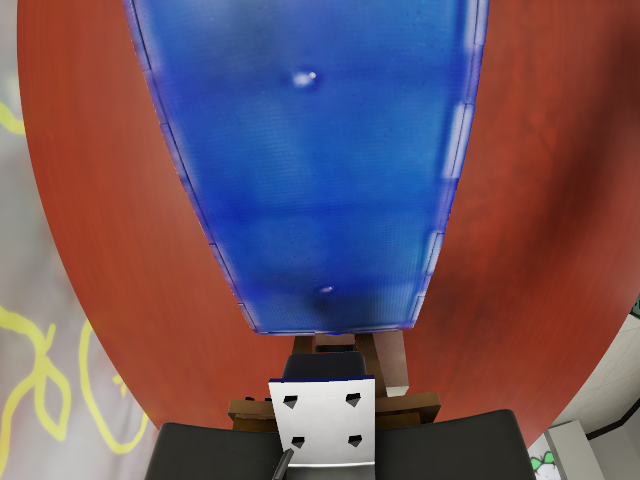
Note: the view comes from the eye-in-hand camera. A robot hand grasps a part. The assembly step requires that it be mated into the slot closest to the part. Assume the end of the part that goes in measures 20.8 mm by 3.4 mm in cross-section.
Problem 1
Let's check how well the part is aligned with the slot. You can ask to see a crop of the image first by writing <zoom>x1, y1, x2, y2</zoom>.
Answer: <zoom>260, 210, 410, 360</zoom>
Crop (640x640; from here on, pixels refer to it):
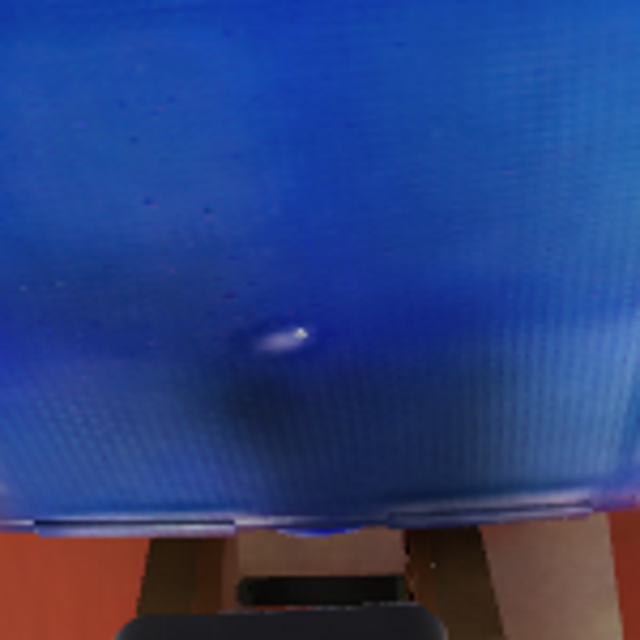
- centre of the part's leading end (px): x=320, y=527
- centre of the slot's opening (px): x=326, y=590
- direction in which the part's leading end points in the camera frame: [0.07, 0.69, 0.72]
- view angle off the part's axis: 26°
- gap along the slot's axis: 16 mm
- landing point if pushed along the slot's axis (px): x=324, y=579
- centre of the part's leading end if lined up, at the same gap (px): x=321, y=539
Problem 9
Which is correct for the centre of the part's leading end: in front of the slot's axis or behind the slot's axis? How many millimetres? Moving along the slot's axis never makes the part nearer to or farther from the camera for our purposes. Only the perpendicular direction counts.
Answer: behind, 2 mm
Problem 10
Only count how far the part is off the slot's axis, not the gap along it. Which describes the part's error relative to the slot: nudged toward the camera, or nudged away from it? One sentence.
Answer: It's nudged away from the camera.
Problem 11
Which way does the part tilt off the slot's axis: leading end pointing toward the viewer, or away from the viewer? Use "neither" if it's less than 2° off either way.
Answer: neither
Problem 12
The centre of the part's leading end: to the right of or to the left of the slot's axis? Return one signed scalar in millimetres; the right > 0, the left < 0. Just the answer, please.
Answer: 0
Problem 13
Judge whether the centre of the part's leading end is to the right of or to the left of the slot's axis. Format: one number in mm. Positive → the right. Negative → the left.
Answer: 0
